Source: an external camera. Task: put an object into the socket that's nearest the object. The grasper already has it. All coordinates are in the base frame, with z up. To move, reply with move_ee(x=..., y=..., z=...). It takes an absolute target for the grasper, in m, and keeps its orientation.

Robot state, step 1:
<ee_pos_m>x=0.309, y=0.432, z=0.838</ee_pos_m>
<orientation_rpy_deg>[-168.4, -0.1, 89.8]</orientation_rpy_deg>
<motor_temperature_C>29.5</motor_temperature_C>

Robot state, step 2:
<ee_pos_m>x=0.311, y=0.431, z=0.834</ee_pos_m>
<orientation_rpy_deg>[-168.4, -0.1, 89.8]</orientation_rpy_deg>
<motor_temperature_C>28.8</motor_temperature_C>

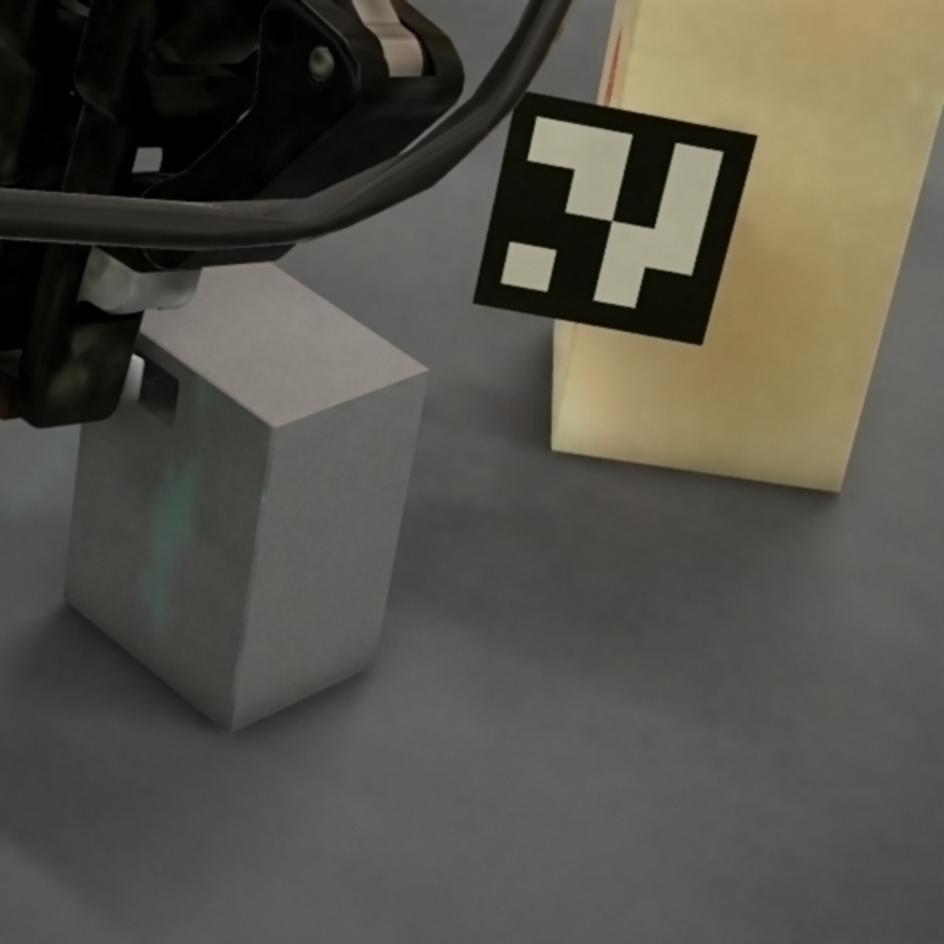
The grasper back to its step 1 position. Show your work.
Now at x=0.311, y=0.431, z=0.834
Move by x=-0.002, y=0.001, z=0.004
x: 0.311 - 0.002 = 0.309
y: 0.431 + 0.001 = 0.432
z: 0.834 + 0.004 = 0.838
So: move_ee(x=0.309, y=0.432, z=0.838)

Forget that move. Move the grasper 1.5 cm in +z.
move_ee(x=0.311, y=0.431, z=0.849)

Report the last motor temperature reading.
28.8 C
